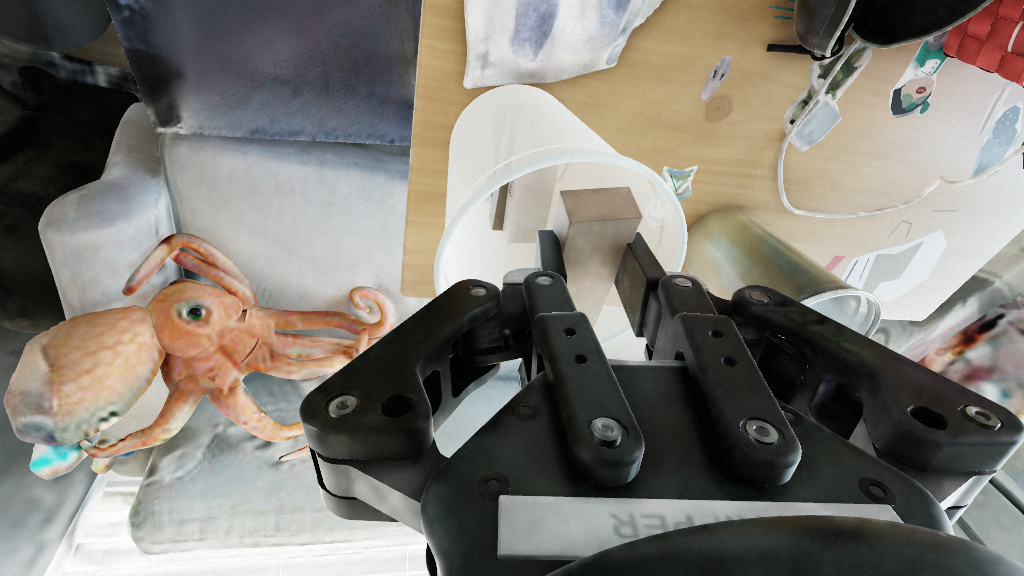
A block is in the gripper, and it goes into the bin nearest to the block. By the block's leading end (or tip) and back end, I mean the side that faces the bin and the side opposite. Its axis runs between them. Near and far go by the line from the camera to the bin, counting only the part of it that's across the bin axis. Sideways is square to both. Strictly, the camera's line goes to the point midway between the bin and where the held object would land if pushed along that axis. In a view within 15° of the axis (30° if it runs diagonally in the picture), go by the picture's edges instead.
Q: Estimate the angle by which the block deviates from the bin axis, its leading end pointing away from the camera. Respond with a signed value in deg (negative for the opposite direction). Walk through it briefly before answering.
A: If it were straight, the block would be seen about 41° from end-on
It's seen about 54° from end-on
Its back end leans 54 - 41 = 13° further from the camera, so its leading end points nearer to the camera
Answer: -13

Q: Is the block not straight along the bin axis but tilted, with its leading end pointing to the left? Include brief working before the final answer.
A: Leading end at (574, 258)
10 mm back along its center line: (580, 277)
If it were straight, that would be at (581, 273)
The difference has a component of 2.6 px to the left
At about 2.6 px/mm, that's 2.6 / 2.6 = 1.0 mm
Its back end leans asin(1.0 / 10) = 6° that way, so its leading end points to the right
Answer: No

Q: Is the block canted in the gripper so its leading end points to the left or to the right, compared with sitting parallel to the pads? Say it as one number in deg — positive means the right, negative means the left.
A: -10

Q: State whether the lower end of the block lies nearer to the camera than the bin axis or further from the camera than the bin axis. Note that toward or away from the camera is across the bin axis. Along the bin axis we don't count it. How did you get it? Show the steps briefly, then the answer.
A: Leading end at (574, 258), bin at (564, 276)
Gap along the axis ≈ 12.4 mm
Pushed straight in, it lands at (566, 240)
Its miss has a component of 31.9 px nearer to the camera
Scale that way ≈ 1.72 px/mm
Offset = 31.9 / 1.72 = 18.5 mm
Answer: Nearer

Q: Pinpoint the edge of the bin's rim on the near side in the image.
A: (519, 176)

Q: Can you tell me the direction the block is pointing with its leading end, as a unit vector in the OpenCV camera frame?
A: [-0.16, -0.81, 0.56]

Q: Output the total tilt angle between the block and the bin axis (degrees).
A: 14°
